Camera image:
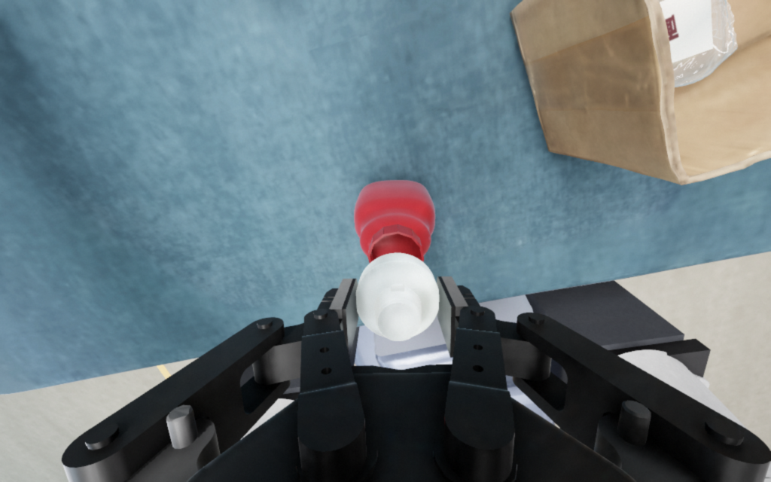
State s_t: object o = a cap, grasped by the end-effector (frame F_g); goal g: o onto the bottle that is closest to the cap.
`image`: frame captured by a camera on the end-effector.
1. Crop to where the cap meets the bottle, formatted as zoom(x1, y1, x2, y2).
zoom(330, 190, 490, 350)
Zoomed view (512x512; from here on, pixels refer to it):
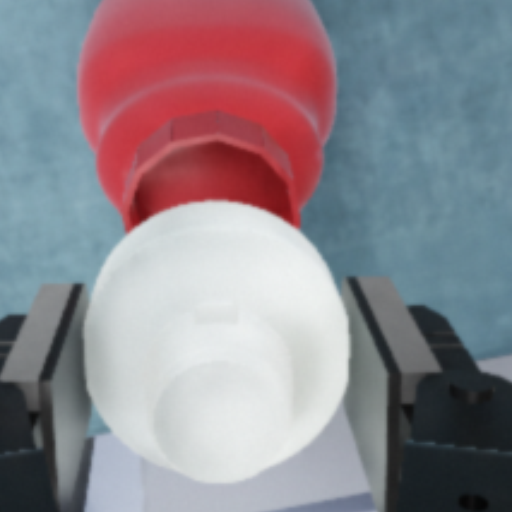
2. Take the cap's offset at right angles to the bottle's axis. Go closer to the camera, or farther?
Closer.
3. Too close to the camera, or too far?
Too far.
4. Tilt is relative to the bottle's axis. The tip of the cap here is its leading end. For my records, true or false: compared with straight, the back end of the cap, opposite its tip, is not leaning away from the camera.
True
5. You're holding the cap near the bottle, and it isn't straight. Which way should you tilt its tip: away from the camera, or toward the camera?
toward
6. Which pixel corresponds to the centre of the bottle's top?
(211, 217)
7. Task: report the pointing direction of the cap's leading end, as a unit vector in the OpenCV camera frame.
[0.02, -0.23, 0.97]
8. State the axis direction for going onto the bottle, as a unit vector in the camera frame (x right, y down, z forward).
[0.02, -0.39, 0.92]
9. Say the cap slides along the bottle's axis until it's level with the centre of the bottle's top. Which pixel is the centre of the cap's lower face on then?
(211, 226)
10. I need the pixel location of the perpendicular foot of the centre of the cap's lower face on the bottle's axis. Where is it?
(214, 309)
